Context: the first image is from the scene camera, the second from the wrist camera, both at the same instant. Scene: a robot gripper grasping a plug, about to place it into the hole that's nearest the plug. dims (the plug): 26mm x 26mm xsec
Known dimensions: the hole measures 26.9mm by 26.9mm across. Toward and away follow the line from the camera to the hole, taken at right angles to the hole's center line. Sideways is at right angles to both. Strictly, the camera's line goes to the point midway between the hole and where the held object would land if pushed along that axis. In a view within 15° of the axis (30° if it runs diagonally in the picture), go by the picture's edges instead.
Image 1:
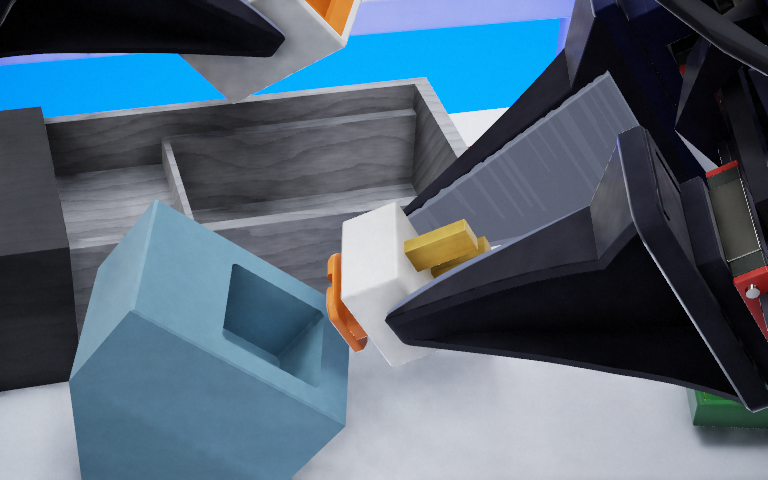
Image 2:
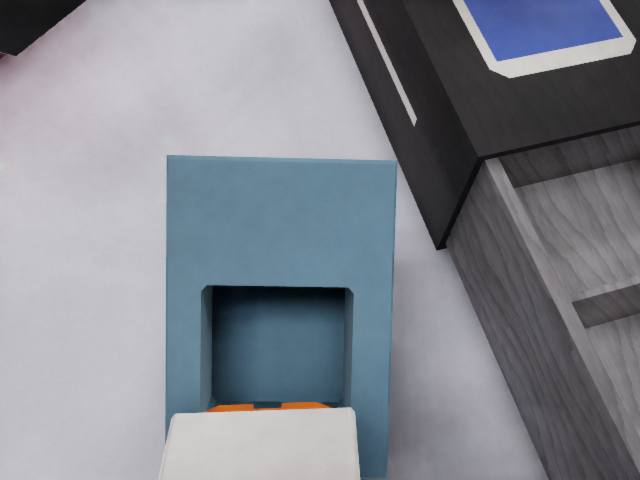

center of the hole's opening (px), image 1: x=275, y=324
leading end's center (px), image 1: x=341, y=304
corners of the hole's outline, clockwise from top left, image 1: x=232, y=261, x=324, y=313, x=319, y=389, x=221, y=337
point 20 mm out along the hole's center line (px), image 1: x=324, y=272
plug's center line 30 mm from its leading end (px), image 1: x=459, y=260
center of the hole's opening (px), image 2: x=276, y=361
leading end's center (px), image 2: x=270, y=437
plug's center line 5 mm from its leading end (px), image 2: x=269, y=462
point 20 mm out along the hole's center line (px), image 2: x=274, y=394
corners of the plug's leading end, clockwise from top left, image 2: x=196, y=402, x=338, y=397, x=340, y=470, x=208, y=475
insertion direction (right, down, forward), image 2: [-0.04, -0.09, 1.00]
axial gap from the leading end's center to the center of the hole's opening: 0.015 m
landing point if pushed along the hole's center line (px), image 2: x=273, y=407
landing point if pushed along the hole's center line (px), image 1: x=304, y=342
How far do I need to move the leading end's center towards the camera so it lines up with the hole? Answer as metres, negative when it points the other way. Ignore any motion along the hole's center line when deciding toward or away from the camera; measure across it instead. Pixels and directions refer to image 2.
+0.008
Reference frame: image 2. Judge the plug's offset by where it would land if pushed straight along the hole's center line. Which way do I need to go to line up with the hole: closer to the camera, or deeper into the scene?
Closer to the camera.
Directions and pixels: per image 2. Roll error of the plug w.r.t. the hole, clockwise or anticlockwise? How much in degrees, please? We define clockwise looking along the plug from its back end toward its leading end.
anticlockwise, 4°
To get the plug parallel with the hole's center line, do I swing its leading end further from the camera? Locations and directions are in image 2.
yes
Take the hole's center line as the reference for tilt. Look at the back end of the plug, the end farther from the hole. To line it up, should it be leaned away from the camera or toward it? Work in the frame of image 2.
Toward it
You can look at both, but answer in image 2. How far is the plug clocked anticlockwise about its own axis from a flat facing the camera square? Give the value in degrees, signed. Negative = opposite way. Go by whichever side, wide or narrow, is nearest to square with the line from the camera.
+6
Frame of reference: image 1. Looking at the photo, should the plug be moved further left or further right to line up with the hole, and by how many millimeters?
Further left, 8 mm
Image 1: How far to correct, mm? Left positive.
8 mm
